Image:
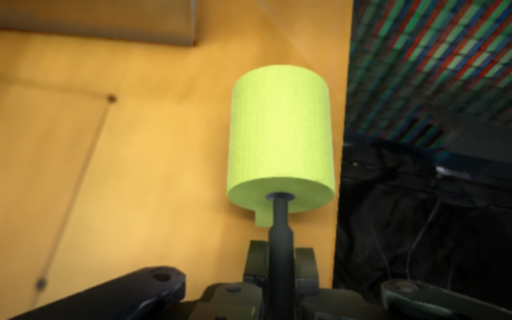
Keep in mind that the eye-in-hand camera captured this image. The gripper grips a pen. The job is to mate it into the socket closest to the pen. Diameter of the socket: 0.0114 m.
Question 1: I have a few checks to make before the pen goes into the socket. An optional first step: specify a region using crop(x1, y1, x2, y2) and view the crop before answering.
crop(210, 150, 340, 280)
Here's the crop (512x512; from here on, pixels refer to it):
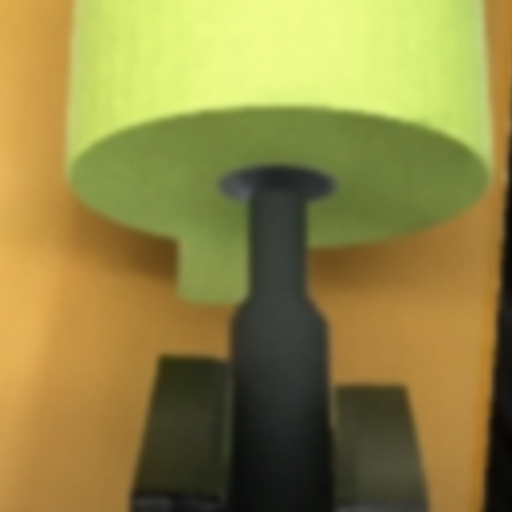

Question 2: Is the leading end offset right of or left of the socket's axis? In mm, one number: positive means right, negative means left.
0

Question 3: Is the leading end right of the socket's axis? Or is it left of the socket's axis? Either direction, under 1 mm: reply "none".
none
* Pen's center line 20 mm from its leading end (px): (278, 397)
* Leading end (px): (277, 200)

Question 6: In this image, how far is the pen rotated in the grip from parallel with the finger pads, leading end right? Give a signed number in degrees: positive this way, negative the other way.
0
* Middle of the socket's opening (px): (277, 185)
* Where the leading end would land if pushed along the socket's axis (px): (277, 179)
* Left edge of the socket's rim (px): (221, 185)
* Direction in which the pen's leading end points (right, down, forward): [0.02, -0.90, 0.44]

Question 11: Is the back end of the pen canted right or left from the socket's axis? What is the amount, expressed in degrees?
0 degrees
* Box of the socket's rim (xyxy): [221, 166, 333, 203]
